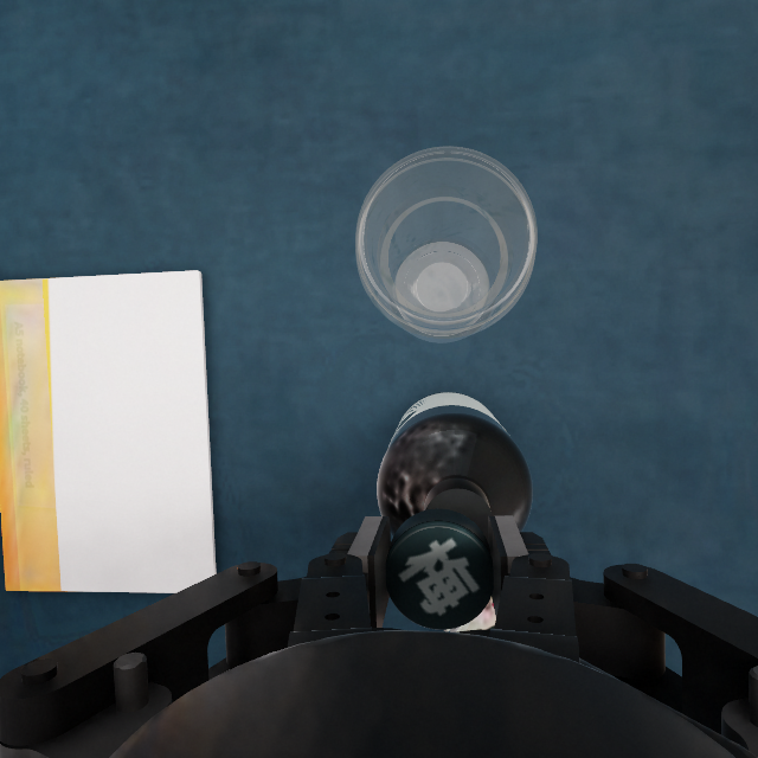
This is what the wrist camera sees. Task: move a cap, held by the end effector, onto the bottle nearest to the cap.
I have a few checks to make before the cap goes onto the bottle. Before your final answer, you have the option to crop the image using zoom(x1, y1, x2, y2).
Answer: zoom(350, 470, 530, 650)
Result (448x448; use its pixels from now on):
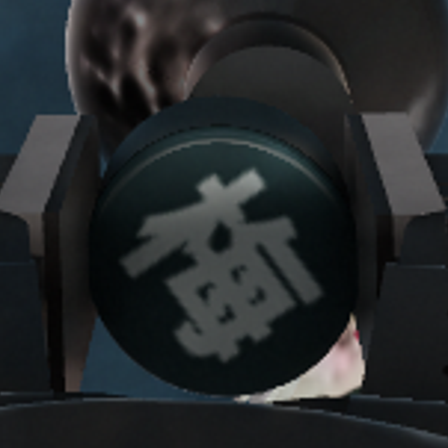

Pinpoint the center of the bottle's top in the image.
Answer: [269, 132]

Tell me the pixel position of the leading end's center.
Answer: [223, 221]

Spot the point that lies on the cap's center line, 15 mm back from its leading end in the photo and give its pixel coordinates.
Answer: [222, 265]

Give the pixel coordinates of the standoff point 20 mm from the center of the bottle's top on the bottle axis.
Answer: [274, 176]

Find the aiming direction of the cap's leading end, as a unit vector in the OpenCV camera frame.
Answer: [0.10, -0.03, 0.99]

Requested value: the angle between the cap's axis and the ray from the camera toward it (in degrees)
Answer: 18 deg

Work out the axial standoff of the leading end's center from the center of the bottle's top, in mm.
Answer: 32.6 mm

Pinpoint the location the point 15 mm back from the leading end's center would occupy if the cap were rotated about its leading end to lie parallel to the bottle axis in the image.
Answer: [223, 267]

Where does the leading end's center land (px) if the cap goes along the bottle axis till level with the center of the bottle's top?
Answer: [222, 142]

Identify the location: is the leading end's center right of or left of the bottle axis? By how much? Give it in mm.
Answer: left, 6.5 mm

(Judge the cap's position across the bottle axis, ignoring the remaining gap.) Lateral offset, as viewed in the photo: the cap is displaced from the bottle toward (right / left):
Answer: Left

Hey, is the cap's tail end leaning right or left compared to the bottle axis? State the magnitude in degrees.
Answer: left, 1 deg

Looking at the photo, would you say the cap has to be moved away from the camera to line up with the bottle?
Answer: No

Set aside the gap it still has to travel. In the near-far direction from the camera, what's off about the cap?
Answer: It's too far from the camera.
